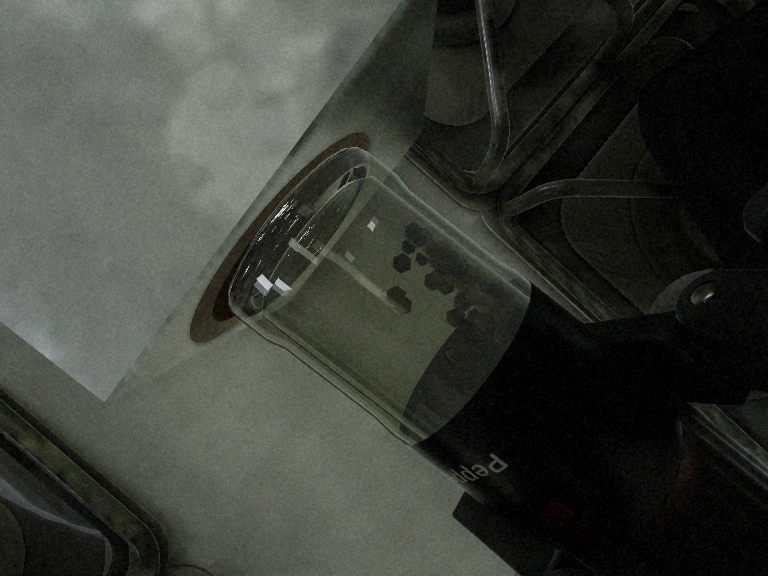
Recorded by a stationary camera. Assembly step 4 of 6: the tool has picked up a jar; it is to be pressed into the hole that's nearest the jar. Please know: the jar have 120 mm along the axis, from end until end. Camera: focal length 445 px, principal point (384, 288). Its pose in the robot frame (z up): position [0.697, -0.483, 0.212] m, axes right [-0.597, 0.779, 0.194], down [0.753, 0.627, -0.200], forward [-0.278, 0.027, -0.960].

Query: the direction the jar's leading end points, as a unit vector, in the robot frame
[0.02, -1.00, -0.01]

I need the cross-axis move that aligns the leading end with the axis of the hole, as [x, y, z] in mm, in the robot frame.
[1.1, 0.0, -8.4]

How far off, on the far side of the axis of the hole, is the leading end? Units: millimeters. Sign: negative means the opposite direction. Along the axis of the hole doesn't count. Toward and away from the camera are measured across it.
-7.9

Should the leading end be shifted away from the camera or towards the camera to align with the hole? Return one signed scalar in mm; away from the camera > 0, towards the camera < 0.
7.9

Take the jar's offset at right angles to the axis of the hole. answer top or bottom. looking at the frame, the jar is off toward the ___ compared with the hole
top

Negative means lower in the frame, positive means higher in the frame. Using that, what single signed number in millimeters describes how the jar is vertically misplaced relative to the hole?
+3.1 mm

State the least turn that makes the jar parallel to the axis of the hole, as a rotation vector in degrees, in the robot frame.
[-1, 0, -1]

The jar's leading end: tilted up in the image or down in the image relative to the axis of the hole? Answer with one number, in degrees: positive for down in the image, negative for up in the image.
1.1

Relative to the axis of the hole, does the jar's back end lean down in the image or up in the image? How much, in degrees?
1.1° up

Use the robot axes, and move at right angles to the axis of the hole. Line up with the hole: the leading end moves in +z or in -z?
-z
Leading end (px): (292, 226)
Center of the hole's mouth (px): (288, 241)
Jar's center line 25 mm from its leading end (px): (387, 299)
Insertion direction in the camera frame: [-0.78, -0.63, -0.03]
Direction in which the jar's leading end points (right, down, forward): [-0.79, -0.61, -0.02]

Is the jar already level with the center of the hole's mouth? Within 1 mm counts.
Yes
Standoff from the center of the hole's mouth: 0.4 mm
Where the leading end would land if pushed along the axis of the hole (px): (291, 225)
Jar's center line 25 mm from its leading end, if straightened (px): (385, 301)
